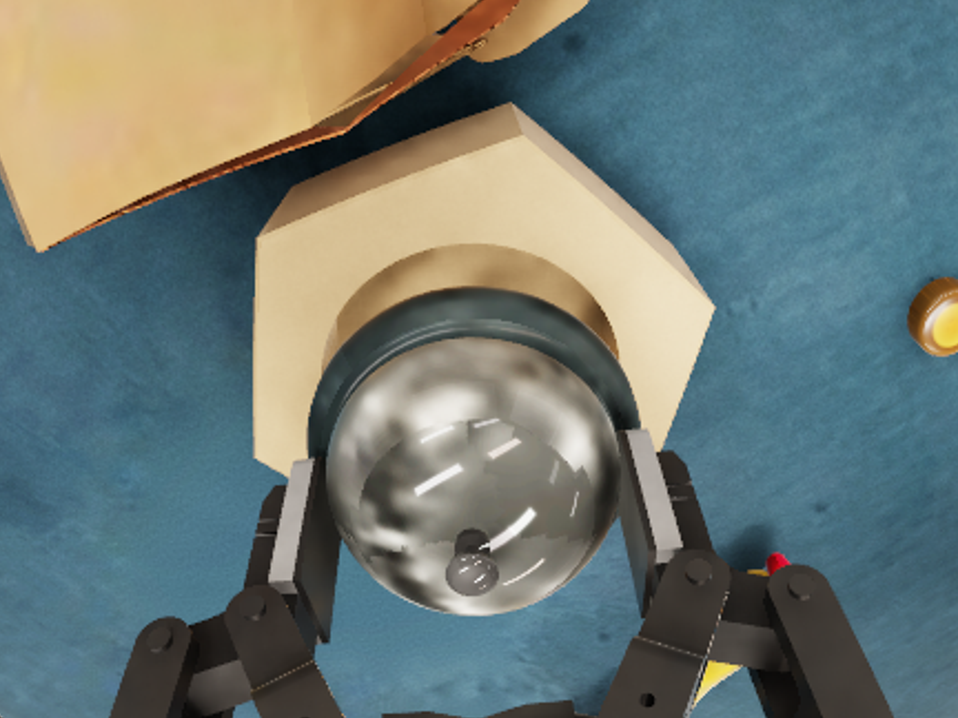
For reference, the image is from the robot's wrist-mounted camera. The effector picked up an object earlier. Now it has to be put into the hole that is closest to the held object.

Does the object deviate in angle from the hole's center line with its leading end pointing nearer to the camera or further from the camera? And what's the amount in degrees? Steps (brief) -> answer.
If it were straight, the object would be seen about 37° from end-on
It's seen about 27° from end-on
Its rear end leans 37 - 27 = 10° nearer to the camera, so its leading end points further from the camera
Final answer: 10° further
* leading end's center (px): (473, 447)
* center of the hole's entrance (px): (471, 384)
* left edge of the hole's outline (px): (322, 391)
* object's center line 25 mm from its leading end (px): (473, 500)
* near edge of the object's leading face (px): (468, 284)
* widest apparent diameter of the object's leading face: 330 px
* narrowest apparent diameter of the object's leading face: 295 px
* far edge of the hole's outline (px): (476, 498)
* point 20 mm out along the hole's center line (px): (473, 426)
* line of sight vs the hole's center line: 32°
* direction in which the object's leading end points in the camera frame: [-0.05, -0.48, 0.88]
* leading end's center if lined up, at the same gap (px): (473, 447)
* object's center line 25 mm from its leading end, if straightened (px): (477, 516)
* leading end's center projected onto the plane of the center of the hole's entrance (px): (471, 384)
